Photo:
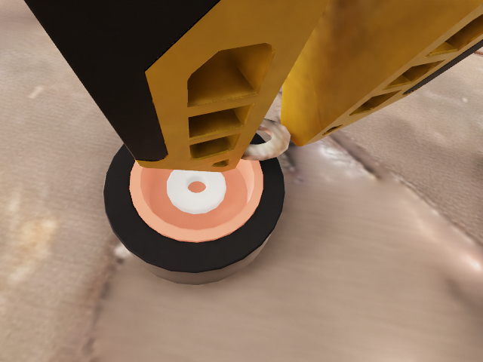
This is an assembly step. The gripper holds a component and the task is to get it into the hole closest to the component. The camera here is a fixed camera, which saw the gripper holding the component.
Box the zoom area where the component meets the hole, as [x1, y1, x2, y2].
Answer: [100, 0, 400, 300]
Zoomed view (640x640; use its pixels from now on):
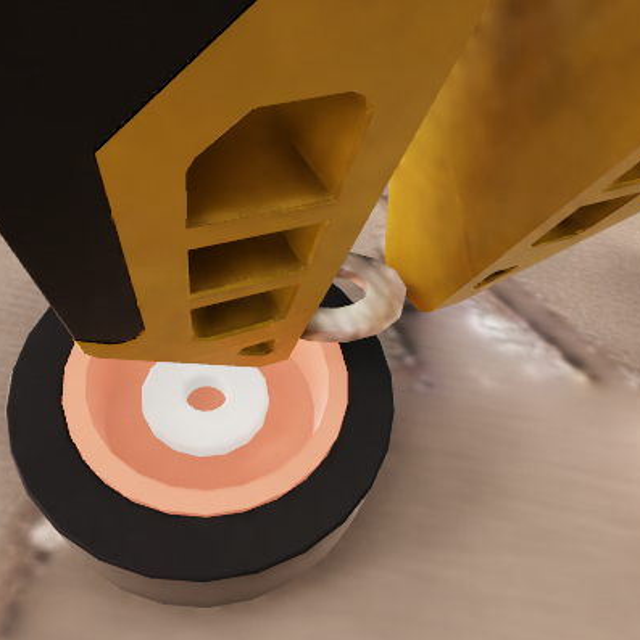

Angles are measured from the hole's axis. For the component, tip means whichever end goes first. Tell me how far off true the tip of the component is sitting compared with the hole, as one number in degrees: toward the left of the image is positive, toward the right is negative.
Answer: -7.5°

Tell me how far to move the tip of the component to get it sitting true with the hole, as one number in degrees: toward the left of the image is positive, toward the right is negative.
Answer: 7.5°

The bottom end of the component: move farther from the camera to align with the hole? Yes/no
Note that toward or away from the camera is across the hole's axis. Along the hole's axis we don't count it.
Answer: No

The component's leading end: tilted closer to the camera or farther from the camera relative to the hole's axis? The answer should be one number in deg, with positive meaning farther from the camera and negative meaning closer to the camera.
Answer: -12.8

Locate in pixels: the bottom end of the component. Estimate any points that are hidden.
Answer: [329, 296]

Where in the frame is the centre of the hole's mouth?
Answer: [210, 370]

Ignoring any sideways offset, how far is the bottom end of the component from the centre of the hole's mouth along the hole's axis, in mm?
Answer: 12 mm

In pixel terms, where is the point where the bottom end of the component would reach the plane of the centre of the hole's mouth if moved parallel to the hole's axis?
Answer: [319, 339]
